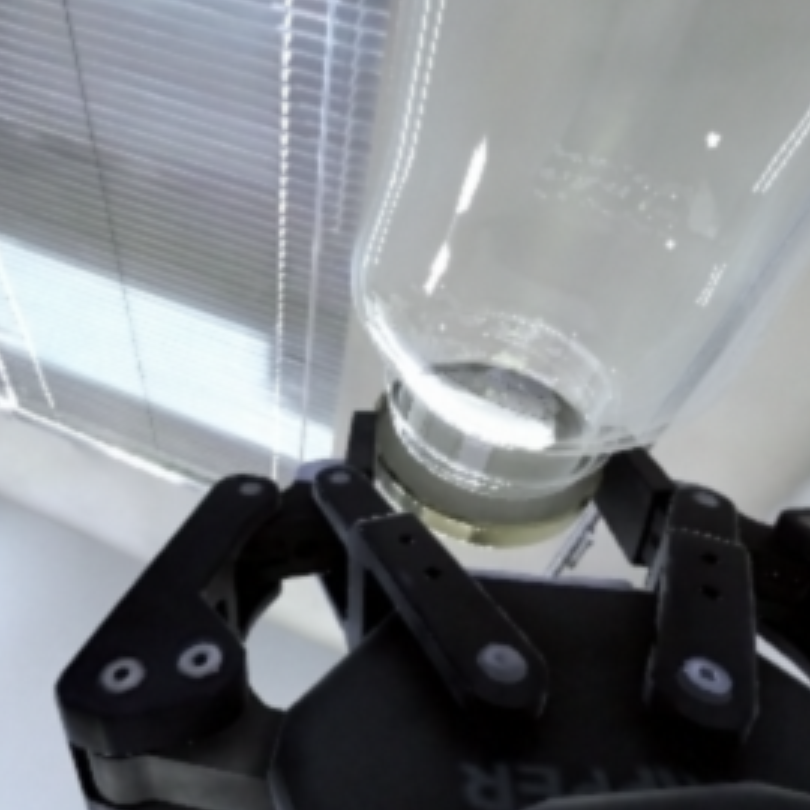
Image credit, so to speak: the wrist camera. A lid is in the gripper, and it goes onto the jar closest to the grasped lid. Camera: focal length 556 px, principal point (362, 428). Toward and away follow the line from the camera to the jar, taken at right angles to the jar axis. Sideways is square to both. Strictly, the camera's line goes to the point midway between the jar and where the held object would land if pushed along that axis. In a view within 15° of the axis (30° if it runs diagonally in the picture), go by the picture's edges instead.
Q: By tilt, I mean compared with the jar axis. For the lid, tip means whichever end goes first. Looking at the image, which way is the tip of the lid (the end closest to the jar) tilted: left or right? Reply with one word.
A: left

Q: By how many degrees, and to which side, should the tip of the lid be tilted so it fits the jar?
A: 4° to the right

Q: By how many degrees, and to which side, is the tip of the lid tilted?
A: 4° to the left
